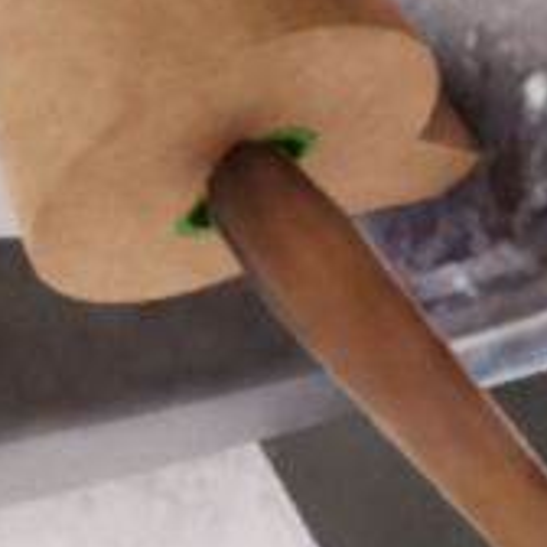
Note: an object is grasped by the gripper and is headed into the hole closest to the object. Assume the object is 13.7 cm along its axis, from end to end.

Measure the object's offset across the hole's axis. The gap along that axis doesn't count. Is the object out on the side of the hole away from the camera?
No
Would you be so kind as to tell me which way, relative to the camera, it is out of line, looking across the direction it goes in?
Toward the camera
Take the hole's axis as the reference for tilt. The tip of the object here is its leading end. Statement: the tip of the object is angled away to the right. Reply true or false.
false
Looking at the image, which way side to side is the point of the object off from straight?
Left
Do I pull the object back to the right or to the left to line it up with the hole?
right
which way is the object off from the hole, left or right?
left
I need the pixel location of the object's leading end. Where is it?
[223, 158]
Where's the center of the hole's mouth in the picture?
[245, 184]
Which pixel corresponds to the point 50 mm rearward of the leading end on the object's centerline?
[429, 404]
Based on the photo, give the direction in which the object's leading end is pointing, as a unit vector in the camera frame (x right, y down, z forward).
[-0.63, -0.68, 0.38]
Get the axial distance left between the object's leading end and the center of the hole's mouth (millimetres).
1.1 mm
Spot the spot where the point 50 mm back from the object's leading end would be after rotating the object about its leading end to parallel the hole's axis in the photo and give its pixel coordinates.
[376, 437]
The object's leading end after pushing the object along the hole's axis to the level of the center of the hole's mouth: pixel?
[220, 152]
